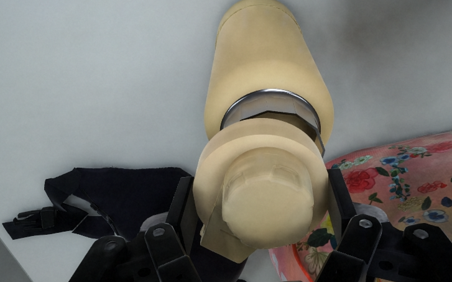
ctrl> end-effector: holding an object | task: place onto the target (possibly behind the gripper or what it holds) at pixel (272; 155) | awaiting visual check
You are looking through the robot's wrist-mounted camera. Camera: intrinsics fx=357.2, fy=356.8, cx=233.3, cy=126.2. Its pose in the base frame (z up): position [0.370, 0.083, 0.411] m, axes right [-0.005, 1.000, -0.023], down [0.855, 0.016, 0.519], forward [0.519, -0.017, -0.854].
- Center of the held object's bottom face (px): (259, 175)
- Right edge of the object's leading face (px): (324, 170)
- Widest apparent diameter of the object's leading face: 126 px
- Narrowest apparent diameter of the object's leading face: 107 px
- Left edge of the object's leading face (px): (197, 180)
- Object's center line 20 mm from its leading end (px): (261, 197)
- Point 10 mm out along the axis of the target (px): (273, 165)
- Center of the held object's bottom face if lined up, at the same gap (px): (274, 179)
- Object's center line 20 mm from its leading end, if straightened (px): (261, 200)
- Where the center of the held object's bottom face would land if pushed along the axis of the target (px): (258, 152)
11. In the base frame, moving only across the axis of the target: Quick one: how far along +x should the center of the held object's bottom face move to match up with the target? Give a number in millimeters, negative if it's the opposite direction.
2.5
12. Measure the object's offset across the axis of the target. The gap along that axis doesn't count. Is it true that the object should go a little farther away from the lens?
Yes
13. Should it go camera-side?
No.
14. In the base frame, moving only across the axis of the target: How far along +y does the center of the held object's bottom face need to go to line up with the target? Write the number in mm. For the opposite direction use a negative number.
8.4
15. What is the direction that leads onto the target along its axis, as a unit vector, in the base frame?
[0.00, 0.00, -1.00]
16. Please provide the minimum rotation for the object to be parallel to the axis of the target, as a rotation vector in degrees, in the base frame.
[-1, 6, 0]
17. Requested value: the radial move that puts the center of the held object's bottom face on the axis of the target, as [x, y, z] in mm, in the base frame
[2.5, 8.4, 0.0]
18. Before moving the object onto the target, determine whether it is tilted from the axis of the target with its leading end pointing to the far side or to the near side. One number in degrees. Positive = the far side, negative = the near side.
6
